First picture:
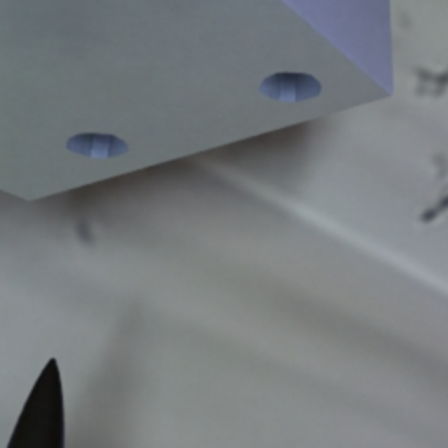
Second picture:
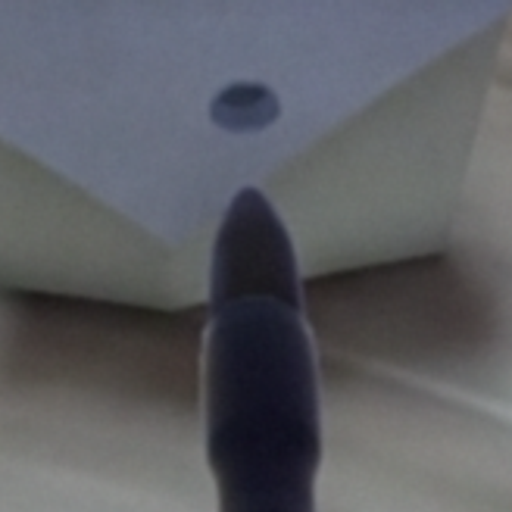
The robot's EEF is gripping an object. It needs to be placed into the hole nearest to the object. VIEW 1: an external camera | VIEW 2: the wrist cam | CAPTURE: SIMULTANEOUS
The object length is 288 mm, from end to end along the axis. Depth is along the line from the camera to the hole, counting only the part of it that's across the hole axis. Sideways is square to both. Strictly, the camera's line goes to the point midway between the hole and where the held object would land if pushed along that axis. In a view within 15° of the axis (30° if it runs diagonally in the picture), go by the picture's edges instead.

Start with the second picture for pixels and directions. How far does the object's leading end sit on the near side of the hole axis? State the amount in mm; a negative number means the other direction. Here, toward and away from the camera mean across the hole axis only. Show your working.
The second picture: leading end at (249, 186), hole at (244, 107)
The first picture: leading end at (53, 358), hole at (97, 145)
Let g be the gap along the axis, d the offset away from the second picture's camera, and s the offset to the right in the second picture
s ≈ -1.0 mm
In the second picture it looks 9.7 mm out along the axis: 0.39 g + 0.92 d + 0.01 s = 9.7
In the first picture it looks 27.2 mm out along the axis: 0.9 g + 0.42 d - 0.06 s = 27.2
Solving: g = 31.5 mm, d = -2.8 mm
So: 2.8
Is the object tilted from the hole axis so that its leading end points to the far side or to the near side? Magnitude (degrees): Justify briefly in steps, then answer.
If it were straight, the object would be seen about 26° from end-on
It's seen about 25° from end-on
Its rear end leans 26 - 25 = 1° to the near side, so its leading end points to the far side
So: far side, 1°
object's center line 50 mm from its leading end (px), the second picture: (262, 418)
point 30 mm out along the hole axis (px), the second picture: (261, 201)
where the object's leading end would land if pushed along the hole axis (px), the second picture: (232, 89)
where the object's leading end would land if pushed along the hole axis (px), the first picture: (87, 136)
